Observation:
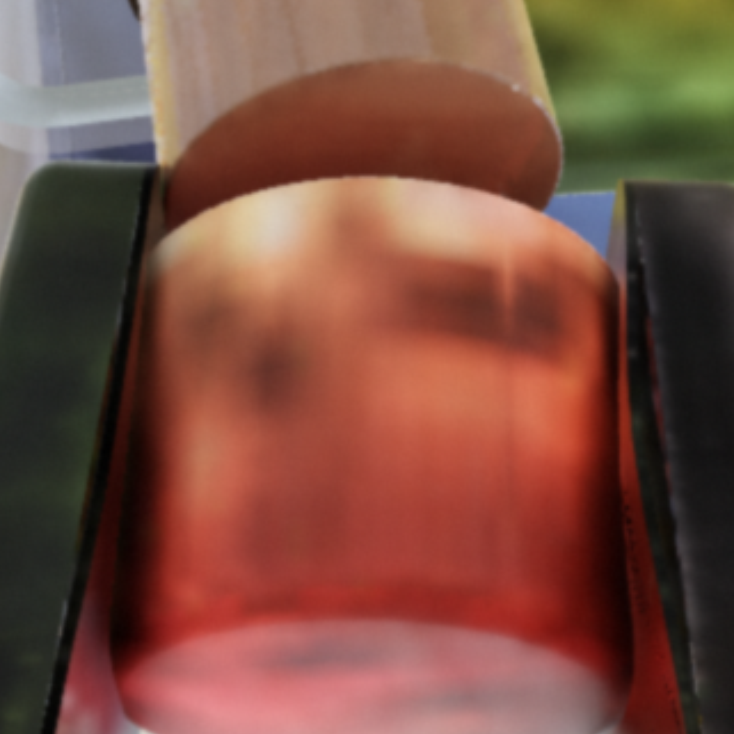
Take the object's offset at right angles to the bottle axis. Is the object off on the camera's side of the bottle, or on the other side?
the other side
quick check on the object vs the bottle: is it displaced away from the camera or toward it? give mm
away from the camera, 3.2 mm
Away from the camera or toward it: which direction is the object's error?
Away from the camera.
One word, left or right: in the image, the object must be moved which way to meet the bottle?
right
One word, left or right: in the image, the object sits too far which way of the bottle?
left
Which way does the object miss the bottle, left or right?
left
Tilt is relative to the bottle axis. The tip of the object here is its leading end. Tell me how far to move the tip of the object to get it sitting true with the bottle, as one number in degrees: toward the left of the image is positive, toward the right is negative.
10°
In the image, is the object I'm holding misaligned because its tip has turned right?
Yes
